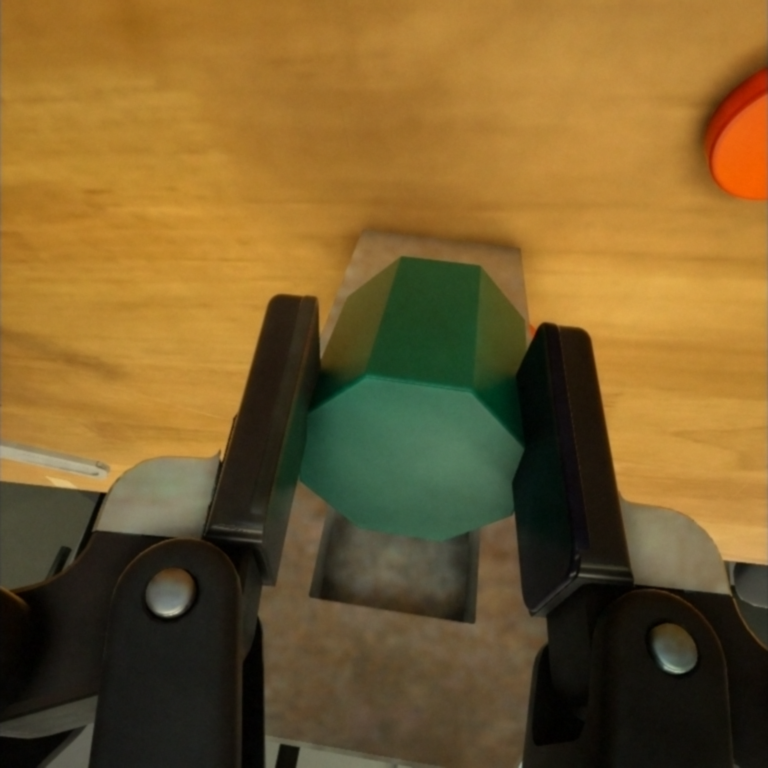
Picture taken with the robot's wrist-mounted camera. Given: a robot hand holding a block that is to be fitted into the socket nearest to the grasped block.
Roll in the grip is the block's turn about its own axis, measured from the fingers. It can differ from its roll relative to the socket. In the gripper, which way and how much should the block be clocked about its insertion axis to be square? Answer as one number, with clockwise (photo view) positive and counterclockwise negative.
-6°
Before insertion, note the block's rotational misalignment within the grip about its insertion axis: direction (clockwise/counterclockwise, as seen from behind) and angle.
Clockwise, 6°
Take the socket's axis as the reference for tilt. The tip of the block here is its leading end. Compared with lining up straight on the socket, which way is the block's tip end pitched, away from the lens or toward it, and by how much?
Toward the lens, 17°
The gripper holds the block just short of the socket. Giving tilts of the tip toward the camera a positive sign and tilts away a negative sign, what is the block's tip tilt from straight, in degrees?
+17°
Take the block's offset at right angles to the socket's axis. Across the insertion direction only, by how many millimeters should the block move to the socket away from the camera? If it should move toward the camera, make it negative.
-3.2 mm
